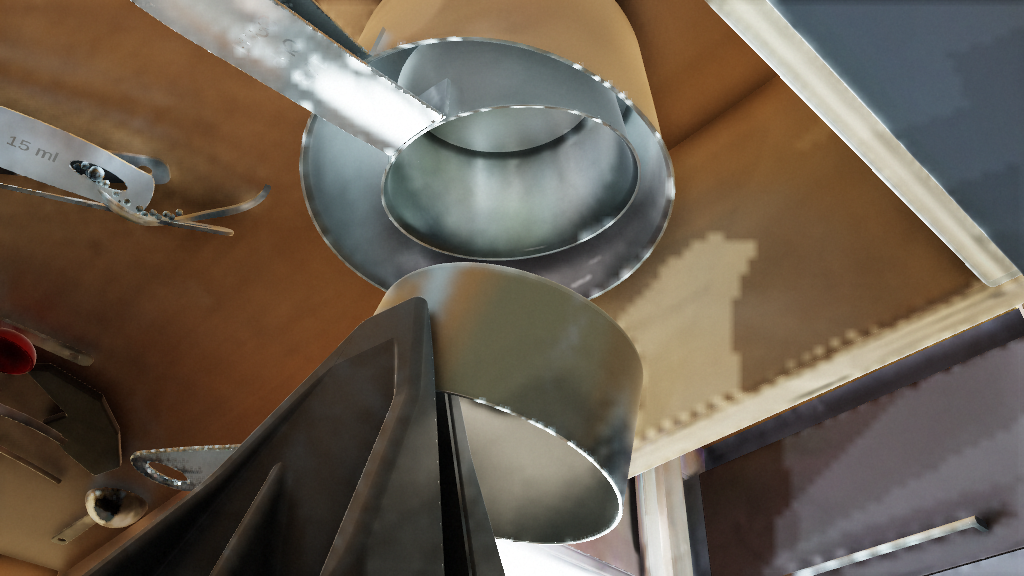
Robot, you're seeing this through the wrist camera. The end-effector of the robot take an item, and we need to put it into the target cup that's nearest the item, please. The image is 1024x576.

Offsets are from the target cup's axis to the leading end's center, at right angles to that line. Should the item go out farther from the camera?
No

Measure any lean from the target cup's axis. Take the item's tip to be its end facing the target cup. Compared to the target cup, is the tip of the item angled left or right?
Right.

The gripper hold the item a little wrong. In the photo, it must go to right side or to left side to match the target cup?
Left side

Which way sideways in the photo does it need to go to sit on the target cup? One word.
left

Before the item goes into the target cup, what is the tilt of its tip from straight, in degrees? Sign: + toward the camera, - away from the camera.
+2°

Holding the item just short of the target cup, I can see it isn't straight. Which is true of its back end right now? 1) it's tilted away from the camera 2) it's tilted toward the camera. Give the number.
1

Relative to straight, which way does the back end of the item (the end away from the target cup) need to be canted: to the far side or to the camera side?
Camera side
